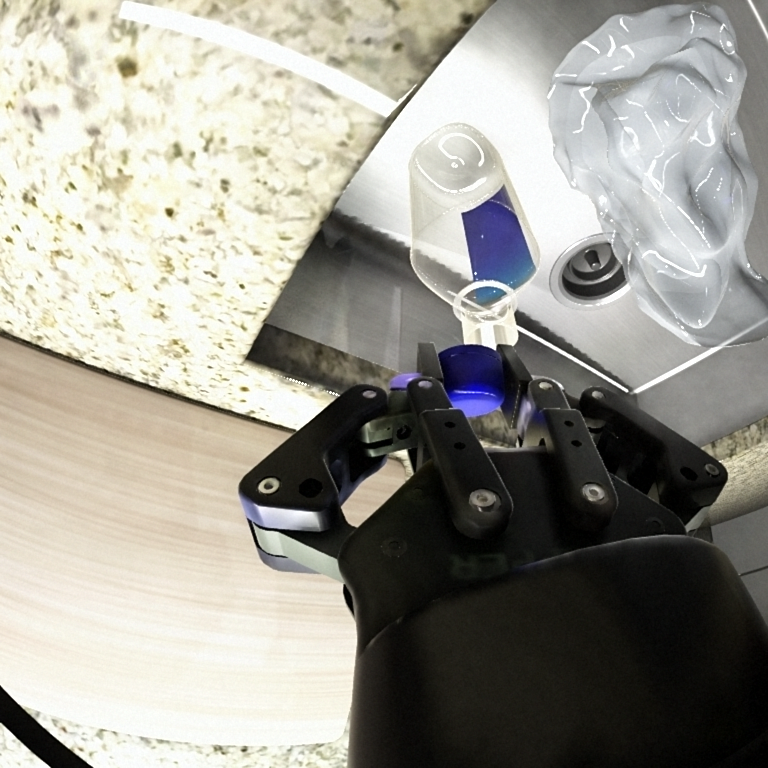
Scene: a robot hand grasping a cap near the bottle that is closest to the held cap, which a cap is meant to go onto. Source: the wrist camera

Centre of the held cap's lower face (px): (466, 362)
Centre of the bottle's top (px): (491, 339)
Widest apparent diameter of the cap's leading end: 70 px
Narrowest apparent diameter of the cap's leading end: 35 px
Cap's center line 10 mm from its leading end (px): (468, 383)
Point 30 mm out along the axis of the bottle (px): (499, 396)
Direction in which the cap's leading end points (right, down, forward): [0.02, -0.89, 0.45]

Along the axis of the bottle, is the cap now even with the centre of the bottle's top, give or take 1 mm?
No
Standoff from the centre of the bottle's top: 15.2 mm
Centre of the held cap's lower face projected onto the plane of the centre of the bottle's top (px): (463, 334)

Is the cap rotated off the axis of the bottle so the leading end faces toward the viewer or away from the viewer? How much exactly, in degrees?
4 degrees toward

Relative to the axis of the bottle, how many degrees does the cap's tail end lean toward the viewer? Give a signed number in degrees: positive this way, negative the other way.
-4

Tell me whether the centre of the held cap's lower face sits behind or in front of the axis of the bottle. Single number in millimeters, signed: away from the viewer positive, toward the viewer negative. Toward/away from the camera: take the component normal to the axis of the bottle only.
-6.3

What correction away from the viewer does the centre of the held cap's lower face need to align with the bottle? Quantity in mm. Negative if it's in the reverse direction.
6.3
